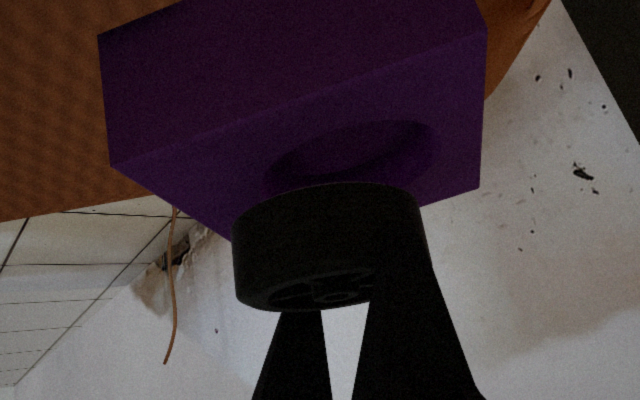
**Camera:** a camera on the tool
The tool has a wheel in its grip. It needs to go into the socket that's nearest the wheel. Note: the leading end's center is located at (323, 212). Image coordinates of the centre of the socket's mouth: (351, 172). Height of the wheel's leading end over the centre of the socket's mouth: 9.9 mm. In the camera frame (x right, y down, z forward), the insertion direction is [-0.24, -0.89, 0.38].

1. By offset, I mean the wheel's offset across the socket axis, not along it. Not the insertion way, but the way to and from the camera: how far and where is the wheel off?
5.6 mm too close to the camera
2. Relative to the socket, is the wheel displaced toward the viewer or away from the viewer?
Toward the viewer
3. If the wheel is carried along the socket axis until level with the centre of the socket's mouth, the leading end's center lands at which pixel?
(312, 172)
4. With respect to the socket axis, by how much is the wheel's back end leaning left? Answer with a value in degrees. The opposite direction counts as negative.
+6
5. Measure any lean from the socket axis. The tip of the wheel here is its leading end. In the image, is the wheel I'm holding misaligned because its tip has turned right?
Yes
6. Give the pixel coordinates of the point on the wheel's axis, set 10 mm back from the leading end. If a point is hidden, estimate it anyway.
(330, 255)
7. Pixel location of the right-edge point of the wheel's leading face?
(408, 196)
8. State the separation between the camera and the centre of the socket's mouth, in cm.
12.7 cm
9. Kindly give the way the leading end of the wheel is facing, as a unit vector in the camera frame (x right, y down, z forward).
[-0.14, -0.92, 0.37]
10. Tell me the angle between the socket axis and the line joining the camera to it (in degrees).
66
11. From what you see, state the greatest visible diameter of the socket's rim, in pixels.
188
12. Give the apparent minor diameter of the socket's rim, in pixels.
79
